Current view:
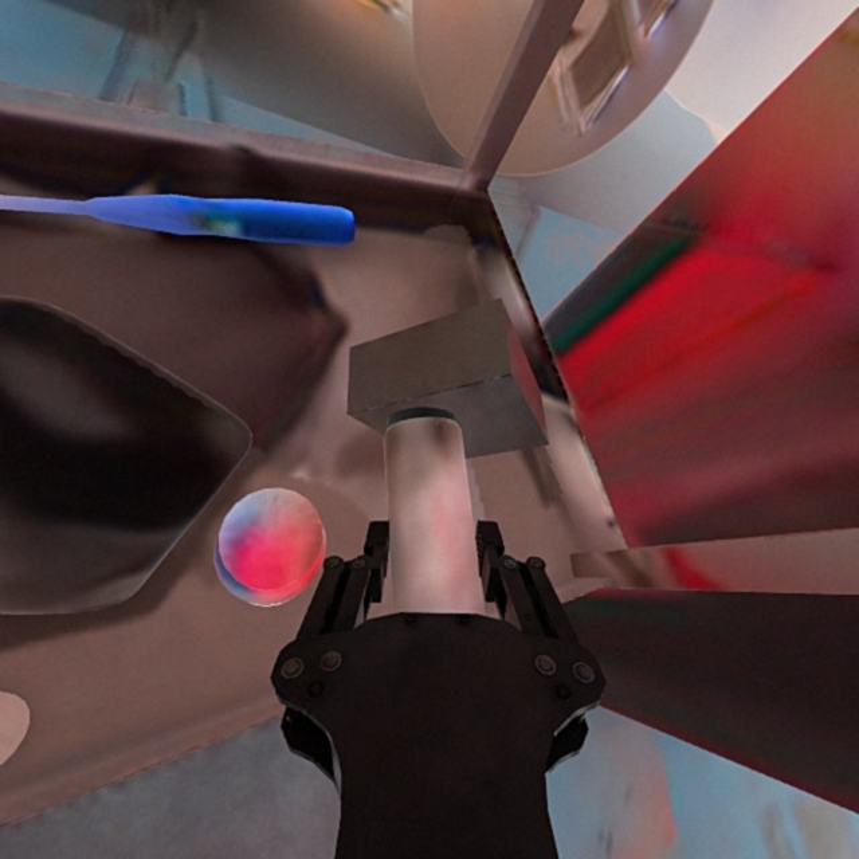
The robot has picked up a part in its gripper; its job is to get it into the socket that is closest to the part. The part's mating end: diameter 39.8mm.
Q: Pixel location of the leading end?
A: [422, 428]

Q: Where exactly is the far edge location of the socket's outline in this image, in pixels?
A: [422, 434]

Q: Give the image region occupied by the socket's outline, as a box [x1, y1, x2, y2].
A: [386, 407, 456, 434]

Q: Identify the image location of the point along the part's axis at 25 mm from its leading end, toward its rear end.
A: [426, 477]

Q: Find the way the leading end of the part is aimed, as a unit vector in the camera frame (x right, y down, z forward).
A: [-0.10, -0.95, 0.28]

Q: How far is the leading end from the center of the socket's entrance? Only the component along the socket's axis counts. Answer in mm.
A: 12.9 mm

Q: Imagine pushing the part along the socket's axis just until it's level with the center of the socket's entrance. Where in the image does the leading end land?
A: [421, 405]

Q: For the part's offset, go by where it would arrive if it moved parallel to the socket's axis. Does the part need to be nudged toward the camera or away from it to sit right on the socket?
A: Away from it

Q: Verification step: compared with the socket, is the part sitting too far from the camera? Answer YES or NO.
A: NO

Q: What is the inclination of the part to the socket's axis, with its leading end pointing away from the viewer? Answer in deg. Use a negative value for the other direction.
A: -5

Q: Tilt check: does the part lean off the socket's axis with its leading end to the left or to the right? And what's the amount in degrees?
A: 3° left

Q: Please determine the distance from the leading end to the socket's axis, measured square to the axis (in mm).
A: 22.5
